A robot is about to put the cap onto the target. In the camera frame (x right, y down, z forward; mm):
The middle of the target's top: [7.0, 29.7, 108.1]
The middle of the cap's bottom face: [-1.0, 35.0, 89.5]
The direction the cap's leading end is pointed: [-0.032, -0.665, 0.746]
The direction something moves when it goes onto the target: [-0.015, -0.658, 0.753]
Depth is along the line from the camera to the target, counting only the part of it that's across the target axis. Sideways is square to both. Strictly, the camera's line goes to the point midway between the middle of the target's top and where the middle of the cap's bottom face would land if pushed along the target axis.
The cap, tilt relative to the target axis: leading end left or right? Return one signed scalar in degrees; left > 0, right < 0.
1.0

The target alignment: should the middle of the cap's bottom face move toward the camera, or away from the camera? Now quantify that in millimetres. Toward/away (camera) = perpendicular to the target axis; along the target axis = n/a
away, 8.6 mm

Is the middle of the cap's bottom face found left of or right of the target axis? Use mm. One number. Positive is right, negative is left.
-7.9
